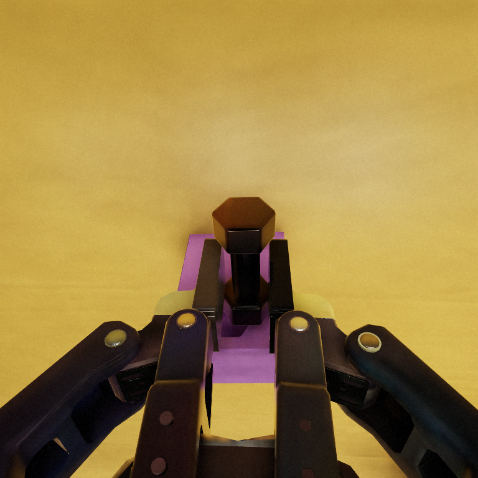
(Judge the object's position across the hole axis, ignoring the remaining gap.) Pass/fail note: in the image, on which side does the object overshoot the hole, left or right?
Right
